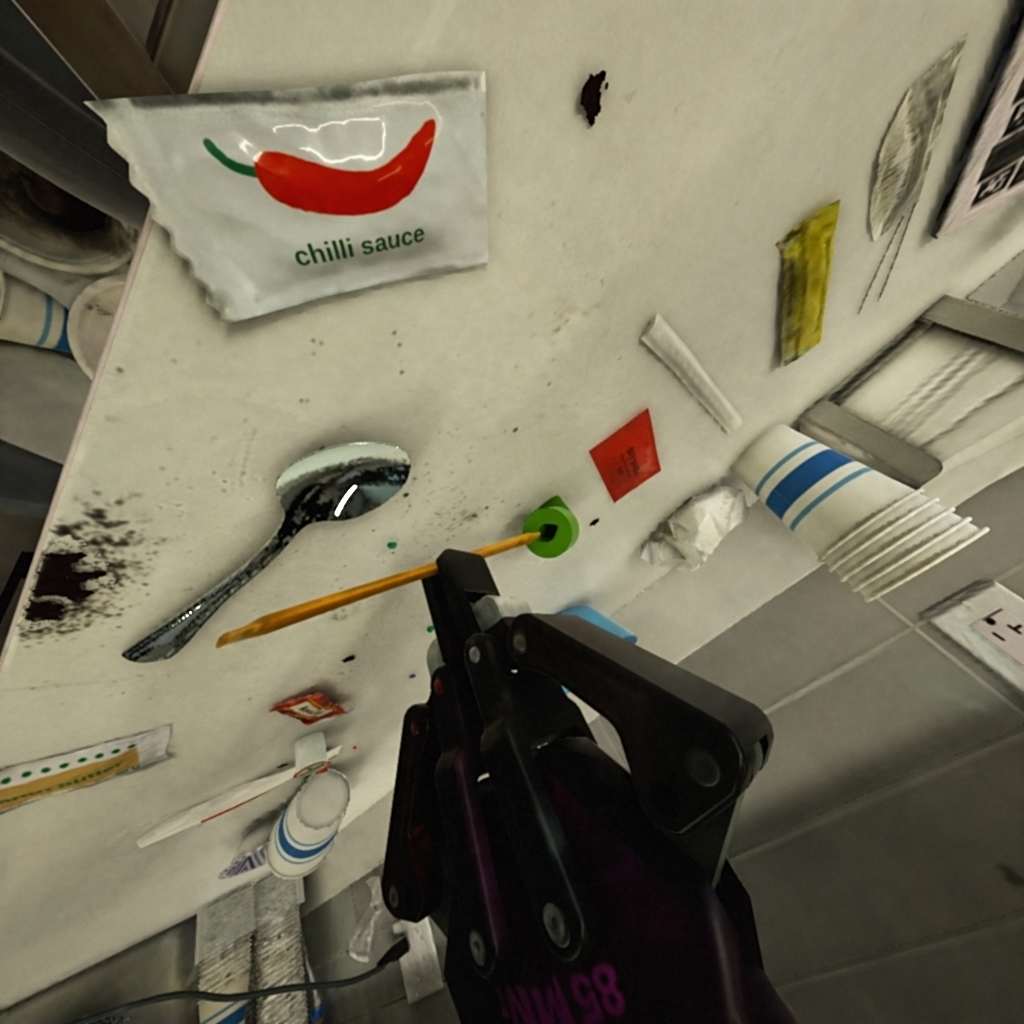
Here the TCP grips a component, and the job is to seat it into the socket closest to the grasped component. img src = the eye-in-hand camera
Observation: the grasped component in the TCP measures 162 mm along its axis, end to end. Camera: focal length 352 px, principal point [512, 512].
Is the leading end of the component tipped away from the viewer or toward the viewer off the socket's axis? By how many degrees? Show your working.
Leading end at [534, 536]
50 mm back along its center line: [491, 550]
If it were straight, that would be at [506, 545]
The difference has a component of 15.7 px away from the viewer
At about 1.87 px/mm, that's 15.7 / 1.87 = 8.4 mm
Its back end leans asin(8.4 / 50) = 10° that way, so its leading end points toward the viewer
Answer: Toward, 10°
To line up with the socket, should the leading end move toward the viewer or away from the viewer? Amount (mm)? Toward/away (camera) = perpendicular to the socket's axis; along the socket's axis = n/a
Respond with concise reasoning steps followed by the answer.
Leading end at [534, 536], socket at [546, 532]
Gap along the axis ≈ 10.7 mm
Pushed straight in, it lands at [539, 534]
Its miss has a component of 7.5 px away from the viewer
Scale that way ≈ 1.49 px/mm
Offset = 7.5 / 1.49 = 5.0 mm
Answer: Toward, 5.0 mm
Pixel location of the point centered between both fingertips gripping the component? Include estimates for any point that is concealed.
[451, 564]
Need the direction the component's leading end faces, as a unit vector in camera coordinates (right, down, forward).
[0.48, -0.08, 0.87]
